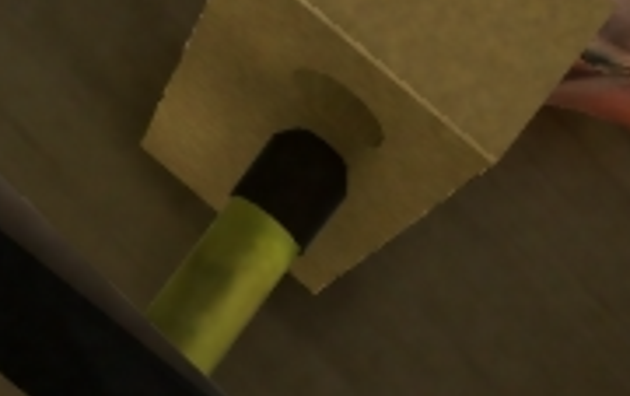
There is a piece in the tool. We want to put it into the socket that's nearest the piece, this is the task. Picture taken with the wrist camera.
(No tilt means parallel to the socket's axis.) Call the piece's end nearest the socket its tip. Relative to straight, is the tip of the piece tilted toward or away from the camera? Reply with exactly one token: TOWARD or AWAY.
TOWARD

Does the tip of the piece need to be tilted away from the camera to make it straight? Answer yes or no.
yes

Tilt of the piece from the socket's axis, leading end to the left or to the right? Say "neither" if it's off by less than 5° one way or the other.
neither

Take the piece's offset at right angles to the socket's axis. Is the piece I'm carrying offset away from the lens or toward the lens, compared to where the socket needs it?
It's offset away from the lens.

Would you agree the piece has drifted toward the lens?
No
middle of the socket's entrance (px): [338, 106]
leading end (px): [322, 149]
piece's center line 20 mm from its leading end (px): [232, 257]
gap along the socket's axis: 3.3 mm
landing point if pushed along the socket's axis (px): [336, 132]
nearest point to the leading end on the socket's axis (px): [324, 123]
